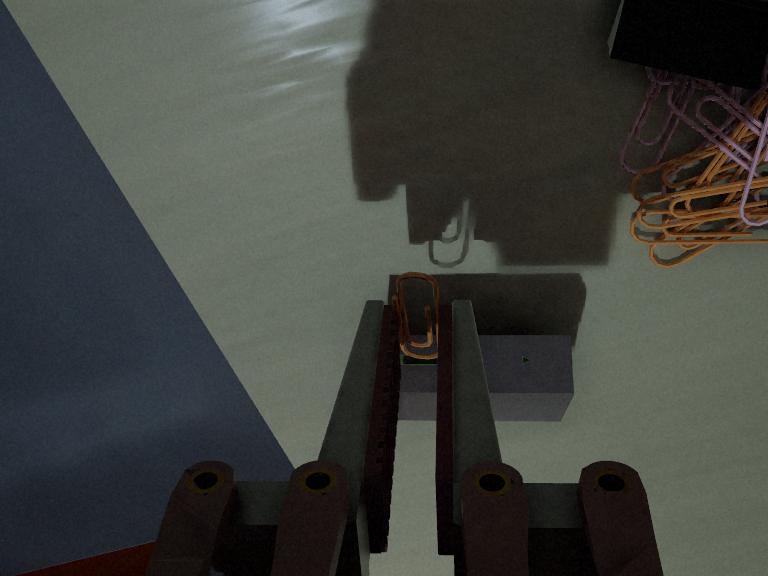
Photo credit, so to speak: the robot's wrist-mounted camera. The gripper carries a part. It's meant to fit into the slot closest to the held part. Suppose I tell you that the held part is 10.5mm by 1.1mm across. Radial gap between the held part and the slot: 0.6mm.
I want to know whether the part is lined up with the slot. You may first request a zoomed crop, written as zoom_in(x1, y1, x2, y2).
zoom_in(360, 270, 460, 370)
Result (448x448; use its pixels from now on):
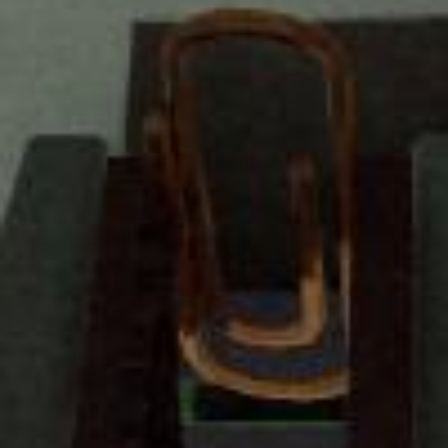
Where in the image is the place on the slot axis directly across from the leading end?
(286, 376)
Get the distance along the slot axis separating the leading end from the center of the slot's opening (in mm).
5.2
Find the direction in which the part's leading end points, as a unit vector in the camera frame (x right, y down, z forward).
[0.08, 0.43, 0.90]
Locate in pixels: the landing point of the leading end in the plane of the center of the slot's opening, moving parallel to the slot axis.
(283, 417)
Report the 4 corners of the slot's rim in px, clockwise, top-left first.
(188, 383), (392, 383), (392, 422), (188, 421)
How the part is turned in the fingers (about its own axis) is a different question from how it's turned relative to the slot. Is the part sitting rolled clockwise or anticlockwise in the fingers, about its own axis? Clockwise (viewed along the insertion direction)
Clockwise
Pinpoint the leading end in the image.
(280, 390)
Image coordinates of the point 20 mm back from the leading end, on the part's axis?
(263, 251)
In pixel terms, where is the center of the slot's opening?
(290, 402)
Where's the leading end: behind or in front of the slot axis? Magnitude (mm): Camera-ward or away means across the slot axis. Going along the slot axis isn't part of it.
0.8 mm in front
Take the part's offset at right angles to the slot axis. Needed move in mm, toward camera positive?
-0.8 mm
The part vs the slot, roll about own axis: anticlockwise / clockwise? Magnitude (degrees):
6° clockwise
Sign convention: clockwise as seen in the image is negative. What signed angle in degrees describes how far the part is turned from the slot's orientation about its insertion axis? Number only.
-6
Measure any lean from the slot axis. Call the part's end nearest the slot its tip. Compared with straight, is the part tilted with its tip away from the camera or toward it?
It's tilted with its tip toward the camera.
